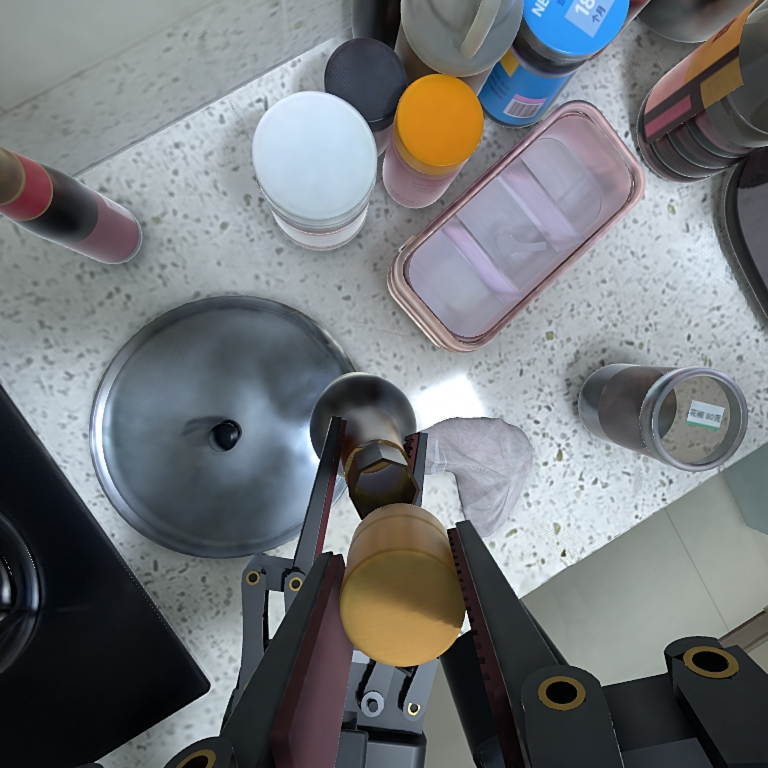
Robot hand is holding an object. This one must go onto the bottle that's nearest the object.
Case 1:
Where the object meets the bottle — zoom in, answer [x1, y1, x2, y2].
[290, 430, 550, 690]
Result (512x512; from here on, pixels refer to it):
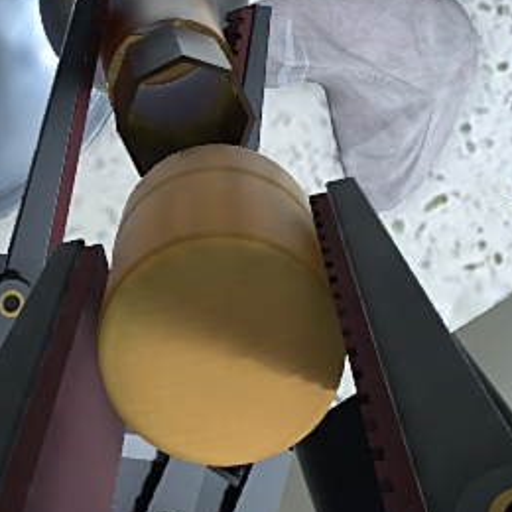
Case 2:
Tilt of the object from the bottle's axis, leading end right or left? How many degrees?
8 deg right
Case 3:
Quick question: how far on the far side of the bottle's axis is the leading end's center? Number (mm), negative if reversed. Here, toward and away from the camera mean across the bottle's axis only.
9.2
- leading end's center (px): (217, 237)
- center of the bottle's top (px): (186, 123)
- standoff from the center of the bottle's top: 33.1 mm
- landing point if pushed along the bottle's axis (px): (195, 167)
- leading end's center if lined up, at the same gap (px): (208, 184)
